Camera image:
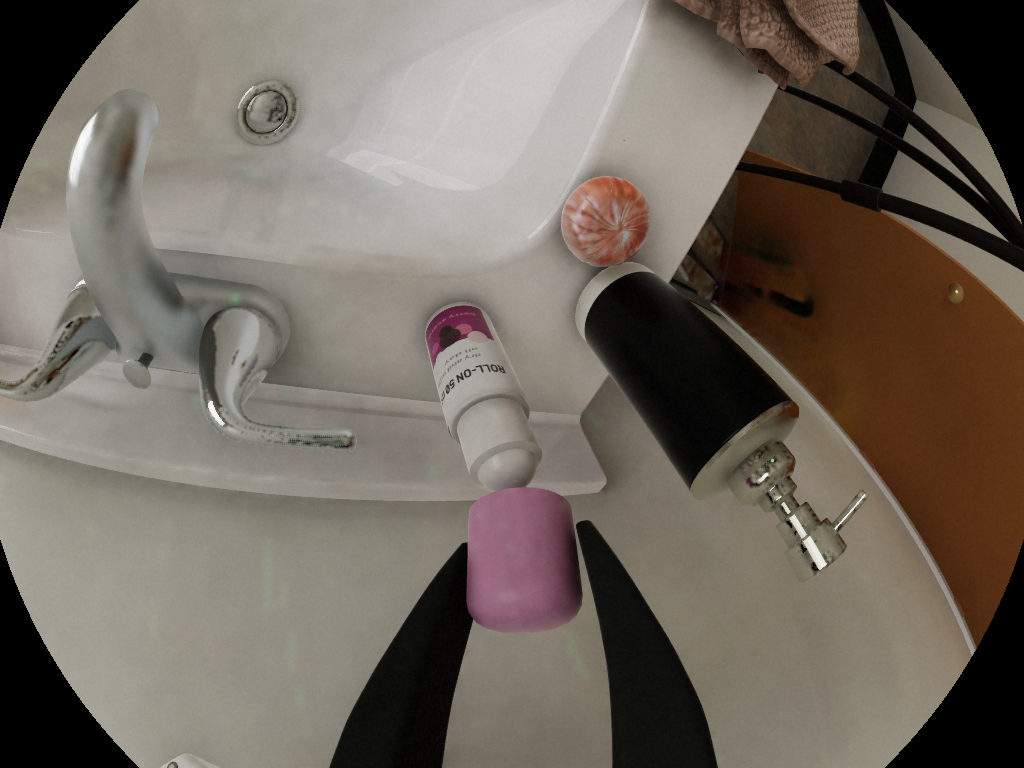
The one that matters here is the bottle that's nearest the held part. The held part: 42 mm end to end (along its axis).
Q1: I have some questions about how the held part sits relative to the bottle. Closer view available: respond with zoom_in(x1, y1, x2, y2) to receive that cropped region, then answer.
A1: zoom_in(410, 450, 590, 630)
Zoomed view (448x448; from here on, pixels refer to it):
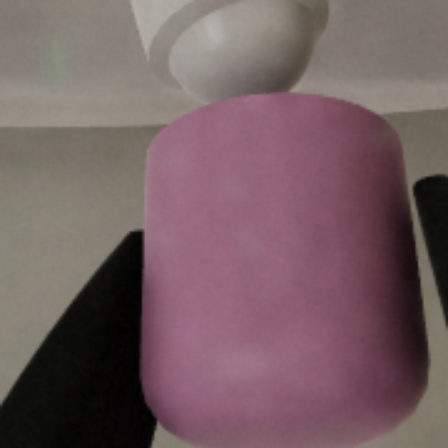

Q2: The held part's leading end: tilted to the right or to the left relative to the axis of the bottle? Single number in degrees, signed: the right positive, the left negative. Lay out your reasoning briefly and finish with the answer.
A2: Leading end at (274, 162)
30 mm back along its center line: (284, 359)
If it were straight, that would be at (347, 351)
The difference has a component of 60.5 px to the left
At about 7.82 px/mm, that's 60.5 / 7.82 = 7.7 mm
Its rear end leans asin(7.7 / 30) = 15° that way, so its leading end points to the right
Answer: 15

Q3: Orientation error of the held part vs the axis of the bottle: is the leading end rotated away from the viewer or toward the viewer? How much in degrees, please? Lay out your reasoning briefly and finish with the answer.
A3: If it were straight, the held part would be seen about 66° from end-on
It's seen about 60° from end-on
Its rear end leans 66 - 60 = 6° toward the viewer, so its leading end points away from the viewer
Answer: Away, 6°

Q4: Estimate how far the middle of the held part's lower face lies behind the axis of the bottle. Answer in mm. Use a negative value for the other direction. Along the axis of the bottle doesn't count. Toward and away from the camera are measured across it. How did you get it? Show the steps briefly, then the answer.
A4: Leading end at (274, 162), bottle at (262, 96)
Gap along the axis ≈ 12.5 mm
Pushed straight on, it lands at (248, 92)
Its miss has a component of 8.8 px toward the viewer
Scale that way ≈ 3.12 px/mm
Offset = 8.8 / 3.12 = 2.8 mm
Answer: -2.8

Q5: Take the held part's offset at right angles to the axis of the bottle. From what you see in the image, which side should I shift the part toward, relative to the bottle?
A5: The right
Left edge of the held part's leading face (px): (151, 176)
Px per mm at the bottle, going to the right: 6.5
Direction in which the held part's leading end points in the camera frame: [-0.03, -0.64, 0.77]
